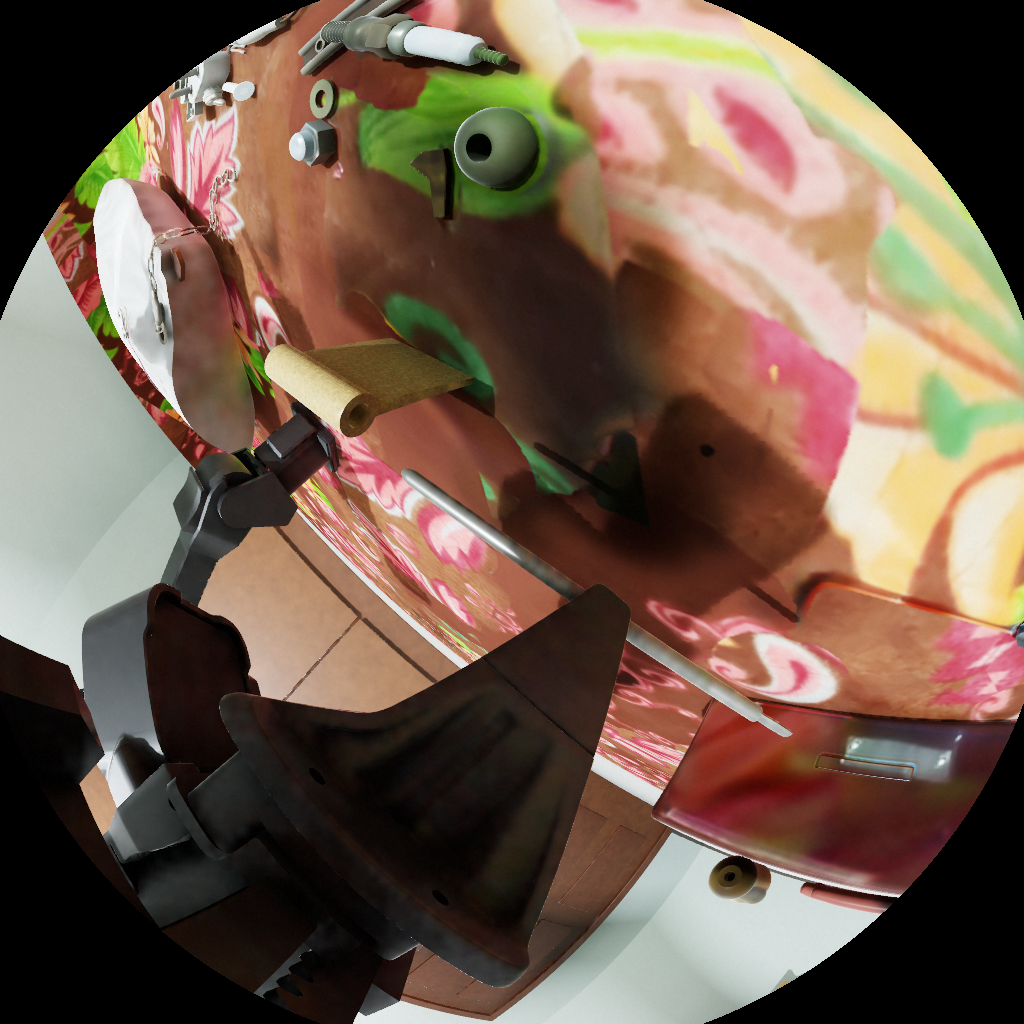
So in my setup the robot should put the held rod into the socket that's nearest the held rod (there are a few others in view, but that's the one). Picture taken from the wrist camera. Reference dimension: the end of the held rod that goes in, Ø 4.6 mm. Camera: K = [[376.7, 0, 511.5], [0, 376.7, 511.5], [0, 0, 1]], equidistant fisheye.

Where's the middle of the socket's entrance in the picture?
(359, 415)
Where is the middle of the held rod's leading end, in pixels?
(402, 470)
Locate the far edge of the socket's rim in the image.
(366, 421)
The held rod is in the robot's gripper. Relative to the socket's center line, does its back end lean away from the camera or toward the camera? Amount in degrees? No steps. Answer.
0.3° toward
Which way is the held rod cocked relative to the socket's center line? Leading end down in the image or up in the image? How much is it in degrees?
0.3° up
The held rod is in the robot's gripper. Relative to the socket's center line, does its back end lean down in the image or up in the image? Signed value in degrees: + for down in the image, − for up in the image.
0.3
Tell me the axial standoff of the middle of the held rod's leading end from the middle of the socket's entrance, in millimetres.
21.0
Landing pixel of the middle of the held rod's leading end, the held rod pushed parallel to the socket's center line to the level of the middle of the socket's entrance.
(358, 438)
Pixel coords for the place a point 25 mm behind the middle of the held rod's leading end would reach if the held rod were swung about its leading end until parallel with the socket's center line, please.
(468, 517)
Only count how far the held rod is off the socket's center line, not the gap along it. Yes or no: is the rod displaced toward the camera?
No
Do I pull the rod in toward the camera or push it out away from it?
Pull it in toward the camera, 6.3 mm.
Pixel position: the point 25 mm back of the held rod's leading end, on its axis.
(467, 518)
